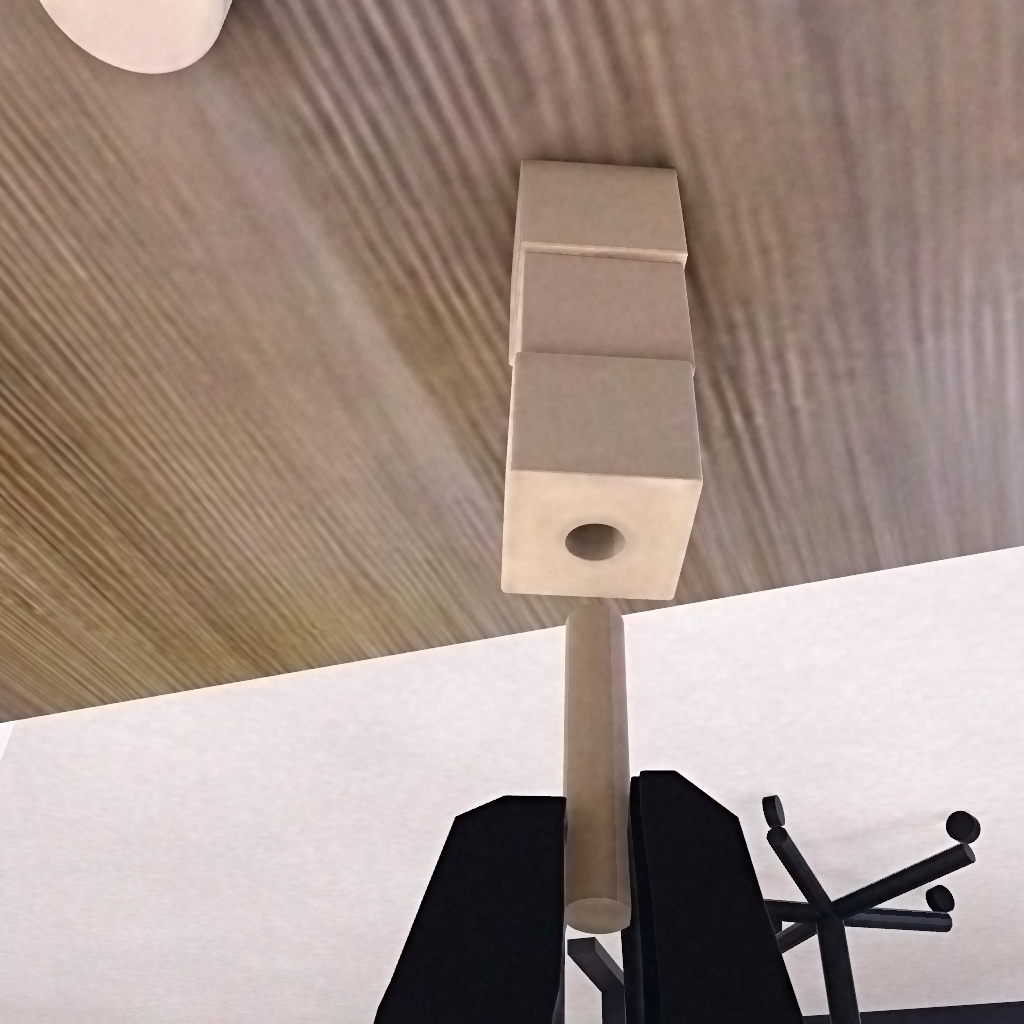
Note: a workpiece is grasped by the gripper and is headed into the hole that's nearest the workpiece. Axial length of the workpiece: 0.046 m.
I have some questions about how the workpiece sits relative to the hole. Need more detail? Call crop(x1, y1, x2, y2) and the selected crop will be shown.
crop(360, 440, 760, 840)
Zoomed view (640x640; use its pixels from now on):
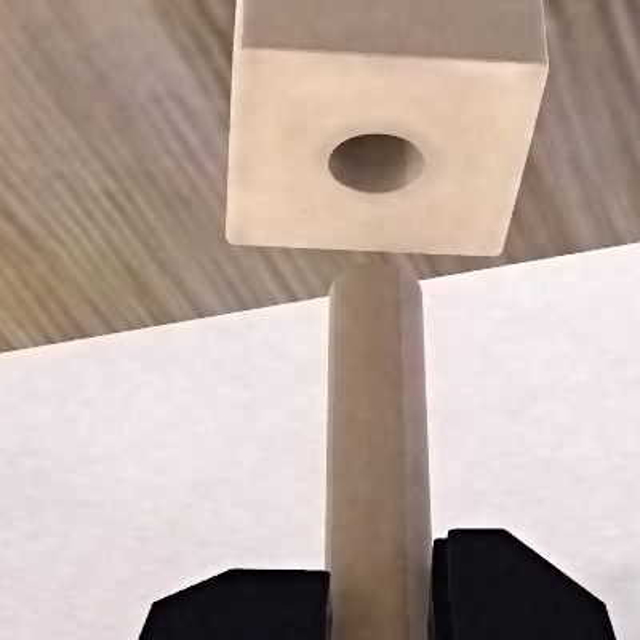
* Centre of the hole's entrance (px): (376, 165)
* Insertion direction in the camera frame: [0.02, -0.77, 0.64]
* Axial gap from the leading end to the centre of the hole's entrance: 15 mm
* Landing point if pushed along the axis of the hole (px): (371, 163)
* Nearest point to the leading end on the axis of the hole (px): (380, 293)
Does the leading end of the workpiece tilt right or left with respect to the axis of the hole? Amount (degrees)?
1° right
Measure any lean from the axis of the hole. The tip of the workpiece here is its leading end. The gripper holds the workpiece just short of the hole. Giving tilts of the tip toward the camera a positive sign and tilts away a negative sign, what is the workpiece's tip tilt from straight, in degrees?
-9°
